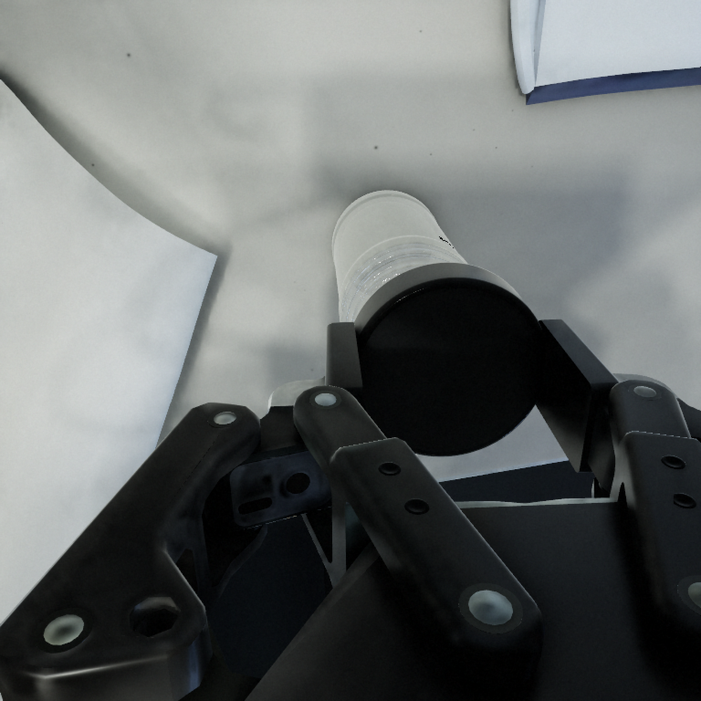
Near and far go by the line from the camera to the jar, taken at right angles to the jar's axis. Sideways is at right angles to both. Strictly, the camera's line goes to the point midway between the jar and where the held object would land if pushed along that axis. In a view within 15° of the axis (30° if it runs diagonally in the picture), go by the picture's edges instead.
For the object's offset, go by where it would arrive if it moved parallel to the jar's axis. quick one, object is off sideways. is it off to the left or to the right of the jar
to the right
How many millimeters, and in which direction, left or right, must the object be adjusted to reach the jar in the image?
4 mm, left
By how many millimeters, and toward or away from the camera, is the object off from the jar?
6 mm toward the camera.
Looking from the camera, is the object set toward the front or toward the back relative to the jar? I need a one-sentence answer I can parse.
It is set toward the front.
